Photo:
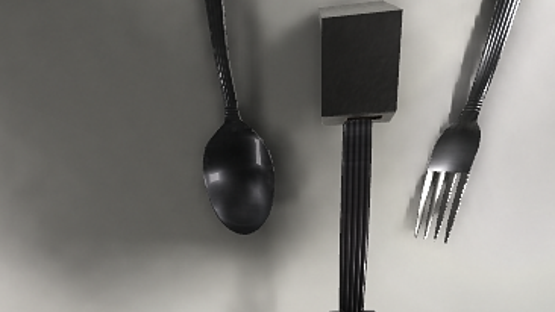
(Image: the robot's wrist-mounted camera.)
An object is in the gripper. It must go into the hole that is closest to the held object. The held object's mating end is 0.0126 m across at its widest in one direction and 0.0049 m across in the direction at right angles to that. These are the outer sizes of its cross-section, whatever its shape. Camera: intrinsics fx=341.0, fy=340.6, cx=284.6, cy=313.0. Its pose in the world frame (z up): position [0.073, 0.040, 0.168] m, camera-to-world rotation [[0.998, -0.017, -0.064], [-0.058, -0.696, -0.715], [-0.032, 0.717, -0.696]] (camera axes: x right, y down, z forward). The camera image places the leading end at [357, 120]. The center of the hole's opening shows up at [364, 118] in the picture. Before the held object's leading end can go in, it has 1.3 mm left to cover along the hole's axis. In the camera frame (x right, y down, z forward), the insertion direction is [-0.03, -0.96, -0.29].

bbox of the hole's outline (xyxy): [346, 115, 383, 121]
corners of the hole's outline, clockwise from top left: [347, 117], [383, 115], [381, 119], [346, 121]
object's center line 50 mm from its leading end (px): [353, 243]
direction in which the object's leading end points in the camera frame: [-0.02, -0.96, -0.29]
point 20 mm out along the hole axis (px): [362, 169]
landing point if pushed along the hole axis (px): [357, 117]
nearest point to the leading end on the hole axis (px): [364, 121]
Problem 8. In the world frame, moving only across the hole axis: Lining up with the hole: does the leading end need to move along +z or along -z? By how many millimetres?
Hard to tell from this view: somewhere between 9.0 mm -z and 2.0 mm +z. A closer look or another angle would help.
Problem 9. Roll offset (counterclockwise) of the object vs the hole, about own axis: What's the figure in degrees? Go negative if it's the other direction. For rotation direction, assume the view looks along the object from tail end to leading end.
3
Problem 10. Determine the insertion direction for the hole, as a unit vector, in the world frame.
[0.01, 0.88, -0.48]
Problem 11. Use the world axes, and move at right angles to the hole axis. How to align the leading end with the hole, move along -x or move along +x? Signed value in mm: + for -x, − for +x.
-3.2
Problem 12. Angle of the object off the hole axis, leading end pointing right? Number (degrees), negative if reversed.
0
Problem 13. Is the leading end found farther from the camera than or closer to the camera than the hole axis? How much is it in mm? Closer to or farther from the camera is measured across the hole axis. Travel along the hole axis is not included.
Hard to tell from this view: somewhere between 6.0 mm closer and 6.0 mm farther. A closer look or another angle would help.
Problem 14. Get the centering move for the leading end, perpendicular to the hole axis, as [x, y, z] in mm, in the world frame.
[3.2, -1.2, -2.1]
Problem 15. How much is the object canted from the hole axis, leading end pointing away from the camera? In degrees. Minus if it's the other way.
0
